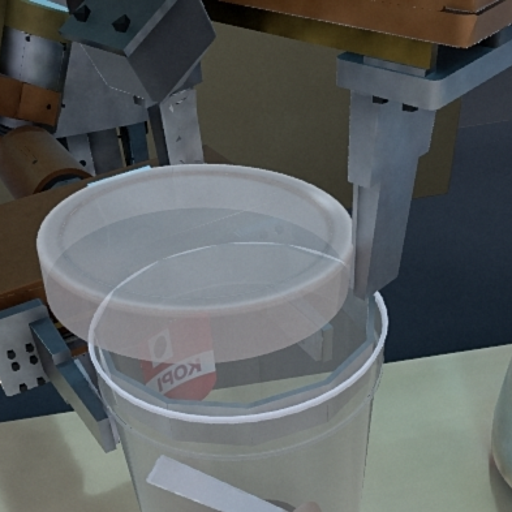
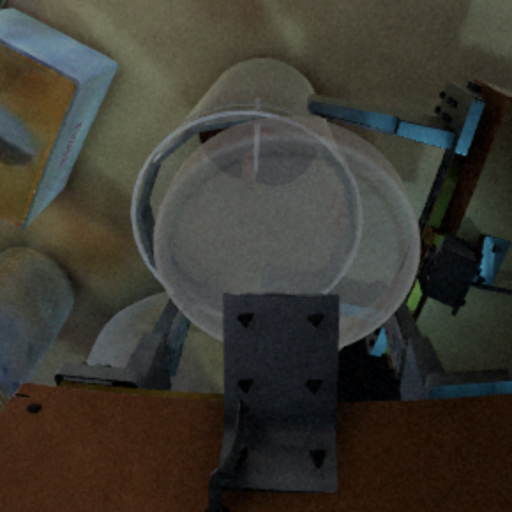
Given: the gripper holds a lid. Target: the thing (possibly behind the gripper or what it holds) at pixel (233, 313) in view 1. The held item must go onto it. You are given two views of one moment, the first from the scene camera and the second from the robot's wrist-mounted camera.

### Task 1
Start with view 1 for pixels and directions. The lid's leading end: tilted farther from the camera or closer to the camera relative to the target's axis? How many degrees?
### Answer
1° closer
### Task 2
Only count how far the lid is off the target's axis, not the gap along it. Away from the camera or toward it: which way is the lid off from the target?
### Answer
away
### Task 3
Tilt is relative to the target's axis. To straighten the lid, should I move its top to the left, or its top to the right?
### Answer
Top to the left
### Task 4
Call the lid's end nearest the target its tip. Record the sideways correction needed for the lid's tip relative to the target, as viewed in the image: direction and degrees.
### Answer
Right, 5°
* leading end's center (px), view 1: (197, 273)
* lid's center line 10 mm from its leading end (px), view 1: (196, 245)
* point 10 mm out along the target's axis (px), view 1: (231, 286)
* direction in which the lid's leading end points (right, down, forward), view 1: [0.02, 0.75, 0.66]
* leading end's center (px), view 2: (287, 236)
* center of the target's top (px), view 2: (245, 227)
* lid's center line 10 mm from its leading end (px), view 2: (286, 251)
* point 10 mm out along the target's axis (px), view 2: (243, 239)
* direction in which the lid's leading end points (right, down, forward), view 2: [0.08, -0.51, 0.86]
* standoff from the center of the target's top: 8.3 mm
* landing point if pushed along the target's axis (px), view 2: (287, 227)
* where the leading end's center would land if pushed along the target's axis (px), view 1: (199, 294)
